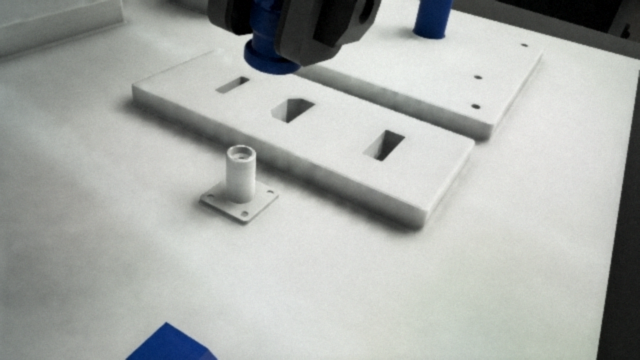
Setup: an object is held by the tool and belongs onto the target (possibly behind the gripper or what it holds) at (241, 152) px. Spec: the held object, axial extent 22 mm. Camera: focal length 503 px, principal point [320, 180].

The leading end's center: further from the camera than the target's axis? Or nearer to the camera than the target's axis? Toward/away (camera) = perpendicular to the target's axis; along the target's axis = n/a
Nearer
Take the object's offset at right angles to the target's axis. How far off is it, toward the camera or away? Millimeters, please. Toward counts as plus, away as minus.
+2.0 mm
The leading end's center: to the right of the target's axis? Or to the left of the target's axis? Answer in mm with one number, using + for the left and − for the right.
-7.3
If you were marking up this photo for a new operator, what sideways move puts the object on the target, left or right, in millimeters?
Left, 7.3 mm
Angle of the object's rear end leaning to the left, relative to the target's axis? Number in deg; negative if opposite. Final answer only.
-4
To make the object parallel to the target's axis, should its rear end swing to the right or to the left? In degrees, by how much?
4° left
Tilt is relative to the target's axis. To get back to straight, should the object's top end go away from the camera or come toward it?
Away
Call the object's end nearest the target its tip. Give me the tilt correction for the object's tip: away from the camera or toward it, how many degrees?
Toward the camera, 4°
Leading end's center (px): [272, 61]
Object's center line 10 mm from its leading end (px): [278, 22]
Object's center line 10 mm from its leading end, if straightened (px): [274, 20]
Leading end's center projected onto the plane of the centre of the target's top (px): [267, 157]
